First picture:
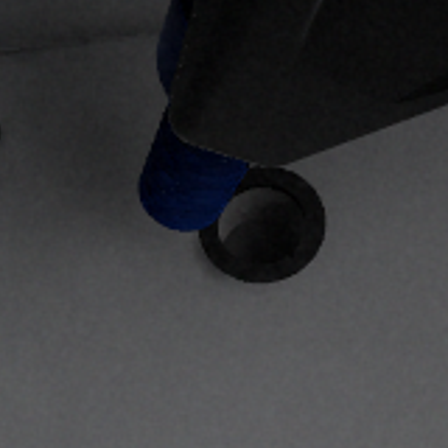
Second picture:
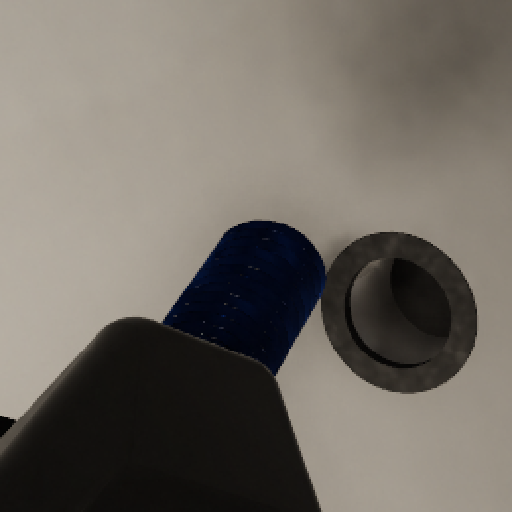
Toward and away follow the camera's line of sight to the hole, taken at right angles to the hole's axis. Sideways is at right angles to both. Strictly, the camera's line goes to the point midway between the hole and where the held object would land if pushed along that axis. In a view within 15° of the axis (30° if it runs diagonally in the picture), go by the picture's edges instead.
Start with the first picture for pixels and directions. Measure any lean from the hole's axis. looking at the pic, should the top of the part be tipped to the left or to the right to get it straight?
left
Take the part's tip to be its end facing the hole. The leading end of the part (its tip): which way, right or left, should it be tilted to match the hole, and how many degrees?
Right, 16°
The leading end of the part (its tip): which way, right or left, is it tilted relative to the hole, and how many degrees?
Left, 16°
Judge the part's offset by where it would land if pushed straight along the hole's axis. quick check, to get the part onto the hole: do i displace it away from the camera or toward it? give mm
away from the camera, 1.5 mm
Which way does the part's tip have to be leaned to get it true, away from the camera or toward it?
Away
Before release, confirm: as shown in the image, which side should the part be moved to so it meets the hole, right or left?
Right
